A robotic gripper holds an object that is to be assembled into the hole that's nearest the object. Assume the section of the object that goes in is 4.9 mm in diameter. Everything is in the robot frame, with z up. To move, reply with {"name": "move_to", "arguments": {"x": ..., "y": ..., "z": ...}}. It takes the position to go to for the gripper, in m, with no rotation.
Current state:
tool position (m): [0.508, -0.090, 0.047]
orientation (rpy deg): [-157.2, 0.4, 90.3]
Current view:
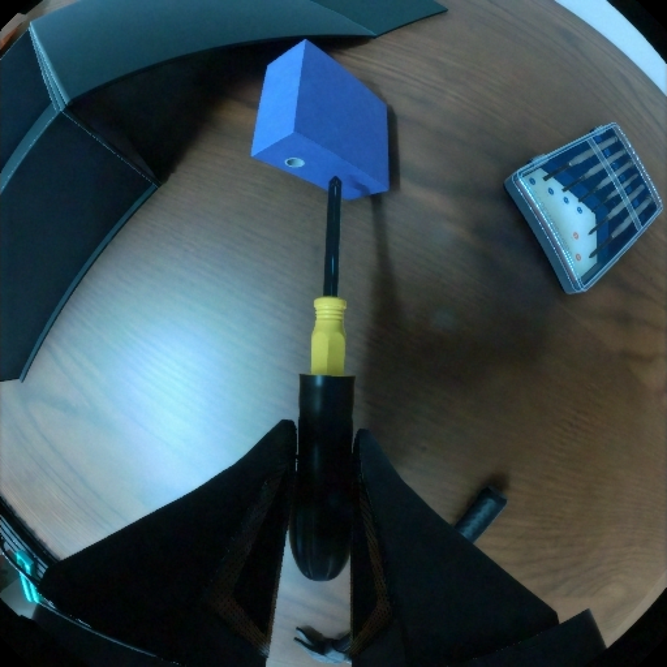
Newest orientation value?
[-157.2, 0.4, 90.3]

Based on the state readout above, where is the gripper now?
[0.508, -0.090, 0.047]

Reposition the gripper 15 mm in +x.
{"name": "move_to", "arguments": {"x": 0.523, "y": -0.090, "z": 0.047}}
